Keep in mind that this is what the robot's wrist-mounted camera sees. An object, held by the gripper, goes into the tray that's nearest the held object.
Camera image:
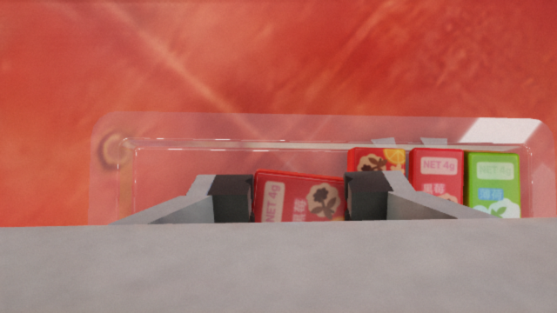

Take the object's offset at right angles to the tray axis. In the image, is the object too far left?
Yes
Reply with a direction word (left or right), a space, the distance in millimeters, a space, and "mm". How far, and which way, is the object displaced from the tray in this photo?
left 9.8 mm
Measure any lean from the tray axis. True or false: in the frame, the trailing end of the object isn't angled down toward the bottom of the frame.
False
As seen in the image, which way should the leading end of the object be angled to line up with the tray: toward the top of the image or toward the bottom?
bottom
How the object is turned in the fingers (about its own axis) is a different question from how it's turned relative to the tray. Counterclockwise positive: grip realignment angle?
+7°
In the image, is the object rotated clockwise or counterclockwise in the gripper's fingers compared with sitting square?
clockwise
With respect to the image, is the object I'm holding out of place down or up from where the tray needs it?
down
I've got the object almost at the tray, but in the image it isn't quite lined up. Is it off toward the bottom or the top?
bottom
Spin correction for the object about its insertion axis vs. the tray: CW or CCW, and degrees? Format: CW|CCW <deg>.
CCW 5
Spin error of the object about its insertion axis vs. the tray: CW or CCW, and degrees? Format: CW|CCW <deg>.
CW 5
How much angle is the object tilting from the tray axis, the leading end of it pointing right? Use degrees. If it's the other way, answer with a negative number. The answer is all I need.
5
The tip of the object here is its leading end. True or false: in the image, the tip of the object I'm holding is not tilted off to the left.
True
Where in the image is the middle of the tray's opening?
x=330, y=191
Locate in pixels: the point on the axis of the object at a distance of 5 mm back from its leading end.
x=299, y=206
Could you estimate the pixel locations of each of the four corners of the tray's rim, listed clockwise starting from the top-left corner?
x=120, y=139, x=529, y=145, x=531, y=241, x=117, y=240
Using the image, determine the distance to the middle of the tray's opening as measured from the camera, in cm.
13.1 cm
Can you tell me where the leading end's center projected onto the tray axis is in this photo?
x=333, y=192
